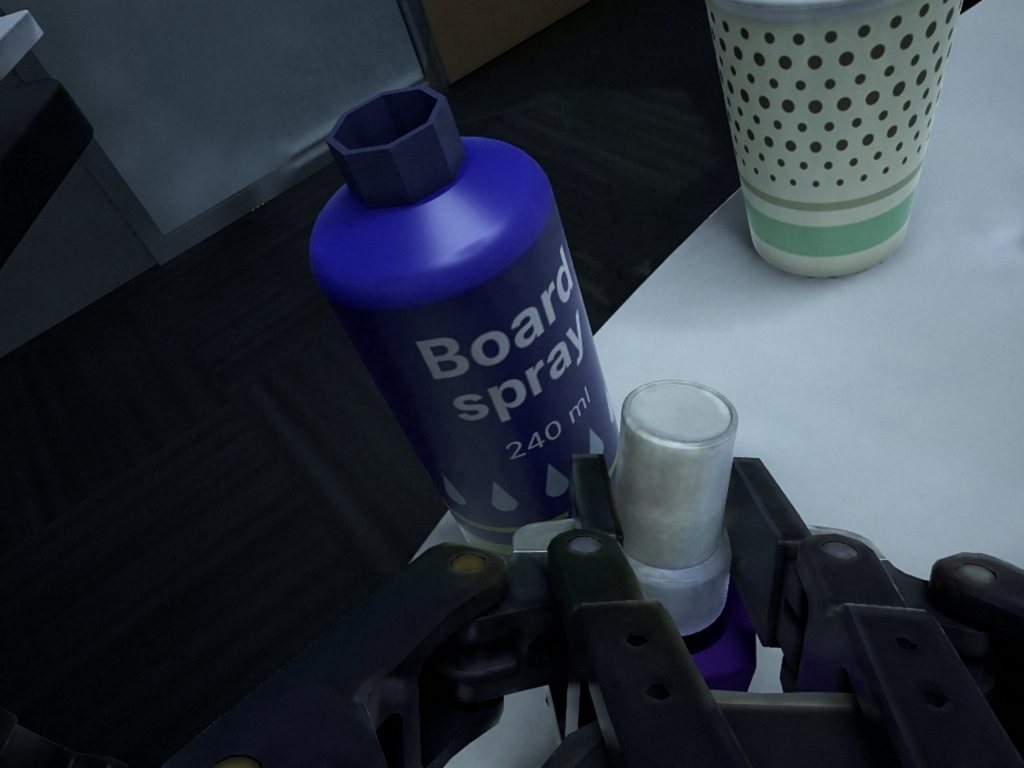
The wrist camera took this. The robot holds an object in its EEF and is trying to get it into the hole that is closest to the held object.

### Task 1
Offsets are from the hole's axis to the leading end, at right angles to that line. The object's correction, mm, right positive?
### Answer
0.9 mm

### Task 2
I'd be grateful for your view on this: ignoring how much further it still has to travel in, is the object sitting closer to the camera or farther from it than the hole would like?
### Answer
farther

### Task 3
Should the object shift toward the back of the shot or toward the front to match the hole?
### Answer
Toward the front

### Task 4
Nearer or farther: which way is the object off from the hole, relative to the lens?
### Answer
Farther

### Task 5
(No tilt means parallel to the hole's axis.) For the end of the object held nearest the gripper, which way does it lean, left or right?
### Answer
left

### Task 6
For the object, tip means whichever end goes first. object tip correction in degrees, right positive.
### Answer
-4

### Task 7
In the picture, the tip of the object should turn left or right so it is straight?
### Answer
left
